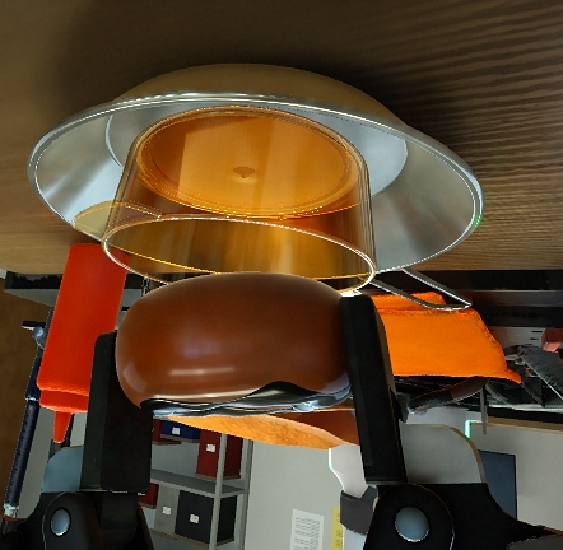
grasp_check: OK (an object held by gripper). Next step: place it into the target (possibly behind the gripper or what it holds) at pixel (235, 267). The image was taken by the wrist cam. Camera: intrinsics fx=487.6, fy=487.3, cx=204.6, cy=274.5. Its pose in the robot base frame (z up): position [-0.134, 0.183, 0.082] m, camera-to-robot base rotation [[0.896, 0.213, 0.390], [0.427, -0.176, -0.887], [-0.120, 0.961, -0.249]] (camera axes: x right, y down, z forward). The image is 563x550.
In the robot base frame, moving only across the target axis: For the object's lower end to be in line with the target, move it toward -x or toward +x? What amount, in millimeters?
+x, 11.0 mm
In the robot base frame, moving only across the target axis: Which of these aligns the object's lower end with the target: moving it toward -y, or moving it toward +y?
-y
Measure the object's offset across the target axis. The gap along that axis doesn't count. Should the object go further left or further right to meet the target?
left
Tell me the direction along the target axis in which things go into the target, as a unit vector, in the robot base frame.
[0.00, 0.00, -1.00]
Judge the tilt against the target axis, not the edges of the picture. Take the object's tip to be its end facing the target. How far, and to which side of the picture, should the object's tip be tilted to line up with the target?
8° to the right
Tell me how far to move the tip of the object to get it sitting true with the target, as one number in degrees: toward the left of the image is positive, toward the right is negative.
-8°
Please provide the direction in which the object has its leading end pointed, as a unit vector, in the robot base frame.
[-0.08, -0.13, -0.99]
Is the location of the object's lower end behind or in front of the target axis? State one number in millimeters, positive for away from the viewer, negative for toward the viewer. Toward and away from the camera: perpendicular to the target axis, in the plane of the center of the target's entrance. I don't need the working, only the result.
-27.9
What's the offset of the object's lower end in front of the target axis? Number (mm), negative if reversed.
27.9
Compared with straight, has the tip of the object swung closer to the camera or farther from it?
farther
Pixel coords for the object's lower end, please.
(239, 297)
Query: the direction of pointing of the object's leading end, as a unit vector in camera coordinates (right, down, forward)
[-0.01, -0.94, 0.33]
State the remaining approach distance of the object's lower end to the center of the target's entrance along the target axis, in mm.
15.5 mm
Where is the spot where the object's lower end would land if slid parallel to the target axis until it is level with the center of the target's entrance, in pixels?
(245, 240)
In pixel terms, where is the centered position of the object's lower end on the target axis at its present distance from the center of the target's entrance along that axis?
(230, 315)
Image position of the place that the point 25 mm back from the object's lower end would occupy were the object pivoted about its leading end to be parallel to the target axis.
(229, 397)
